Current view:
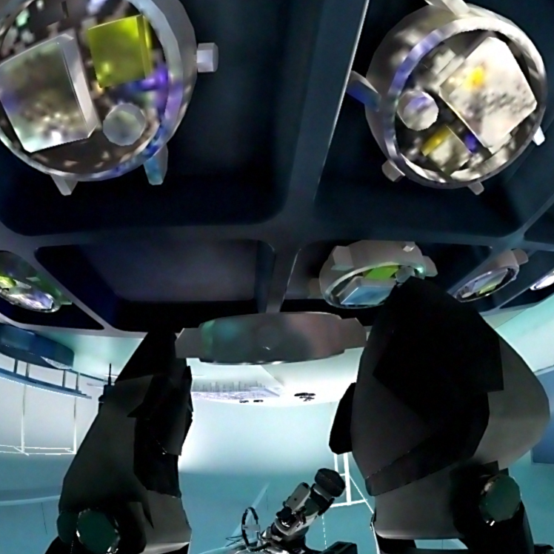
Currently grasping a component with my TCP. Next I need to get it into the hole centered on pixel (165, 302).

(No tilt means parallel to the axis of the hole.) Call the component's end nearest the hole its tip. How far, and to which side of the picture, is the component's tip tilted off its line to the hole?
3° to the left
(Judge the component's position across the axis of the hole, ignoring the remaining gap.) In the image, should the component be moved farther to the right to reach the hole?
No
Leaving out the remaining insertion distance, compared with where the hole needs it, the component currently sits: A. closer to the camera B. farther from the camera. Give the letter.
A
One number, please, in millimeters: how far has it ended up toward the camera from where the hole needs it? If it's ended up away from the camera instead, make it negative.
+14 mm
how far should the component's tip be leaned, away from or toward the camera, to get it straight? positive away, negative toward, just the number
+13°
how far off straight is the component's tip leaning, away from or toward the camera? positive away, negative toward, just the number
-13°
